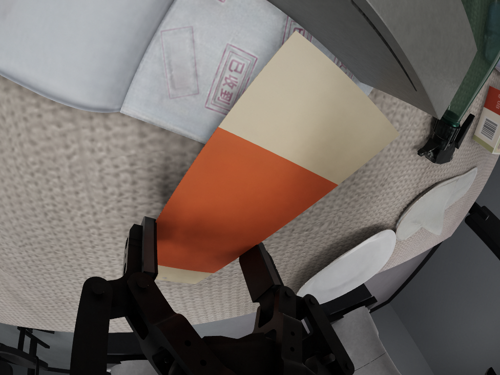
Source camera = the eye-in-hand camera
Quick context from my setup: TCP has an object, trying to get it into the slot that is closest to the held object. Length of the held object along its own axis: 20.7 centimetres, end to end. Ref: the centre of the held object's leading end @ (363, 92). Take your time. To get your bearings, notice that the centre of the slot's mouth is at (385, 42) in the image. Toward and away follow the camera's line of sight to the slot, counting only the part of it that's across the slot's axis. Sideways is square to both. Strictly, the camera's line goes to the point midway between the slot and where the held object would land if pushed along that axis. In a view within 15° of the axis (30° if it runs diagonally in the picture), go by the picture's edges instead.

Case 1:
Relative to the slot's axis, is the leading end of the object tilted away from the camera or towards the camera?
towards
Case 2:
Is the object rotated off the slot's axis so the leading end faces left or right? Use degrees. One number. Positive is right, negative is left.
11
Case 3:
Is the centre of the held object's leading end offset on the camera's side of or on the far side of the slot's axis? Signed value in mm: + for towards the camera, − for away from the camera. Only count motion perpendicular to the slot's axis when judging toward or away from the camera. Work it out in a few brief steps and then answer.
Leading end at (363, 92), slot at (385, 42)
Gap along the axis ≈ 24.6 mm
Pushed straight in, it lands at (396, 42)
Its miss has a component of 6.4 px towards the camera
Scale that way ≈ 1.06 px/mm
Offset = 6.4 / 1.06 = 6.0 mm
Final answer: 6.0
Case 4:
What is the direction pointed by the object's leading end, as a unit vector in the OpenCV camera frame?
[0.58, -0.57, -0.59]
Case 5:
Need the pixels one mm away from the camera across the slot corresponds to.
1.0
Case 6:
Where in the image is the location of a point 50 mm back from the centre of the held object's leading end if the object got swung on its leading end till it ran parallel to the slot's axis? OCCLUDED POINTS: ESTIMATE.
(285, 201)
